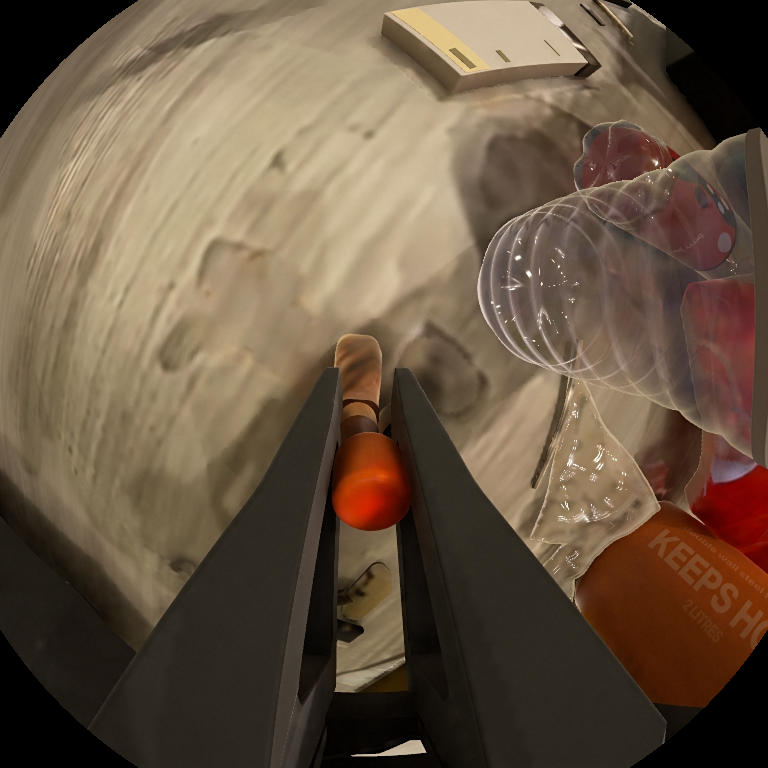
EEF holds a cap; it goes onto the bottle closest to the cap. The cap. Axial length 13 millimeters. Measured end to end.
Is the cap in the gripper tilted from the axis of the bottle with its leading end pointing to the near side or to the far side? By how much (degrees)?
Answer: near side, 2 deg
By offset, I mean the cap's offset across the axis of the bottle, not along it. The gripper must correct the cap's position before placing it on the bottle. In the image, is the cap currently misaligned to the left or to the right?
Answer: To the right
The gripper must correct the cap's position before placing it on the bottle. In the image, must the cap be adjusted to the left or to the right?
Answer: To the left
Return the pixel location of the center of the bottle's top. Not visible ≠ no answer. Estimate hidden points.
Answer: (358, 434)
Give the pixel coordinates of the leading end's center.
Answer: (368, 460)
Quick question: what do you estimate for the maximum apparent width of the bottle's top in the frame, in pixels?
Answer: 42 px
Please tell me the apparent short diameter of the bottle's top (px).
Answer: 39 px
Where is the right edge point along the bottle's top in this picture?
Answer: (379, 433)
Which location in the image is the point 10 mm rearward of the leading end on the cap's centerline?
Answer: (371, 492)
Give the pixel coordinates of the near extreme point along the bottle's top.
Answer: (356, 415)
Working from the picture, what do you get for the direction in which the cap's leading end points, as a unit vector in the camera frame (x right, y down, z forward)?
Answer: [-0.08, -0.28, 0.96]
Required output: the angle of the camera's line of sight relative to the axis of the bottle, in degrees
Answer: 23 deg
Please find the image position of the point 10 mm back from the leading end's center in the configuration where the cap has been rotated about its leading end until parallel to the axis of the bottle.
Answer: (372, 490)
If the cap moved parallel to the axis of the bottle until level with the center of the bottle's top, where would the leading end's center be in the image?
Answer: (365, 434)
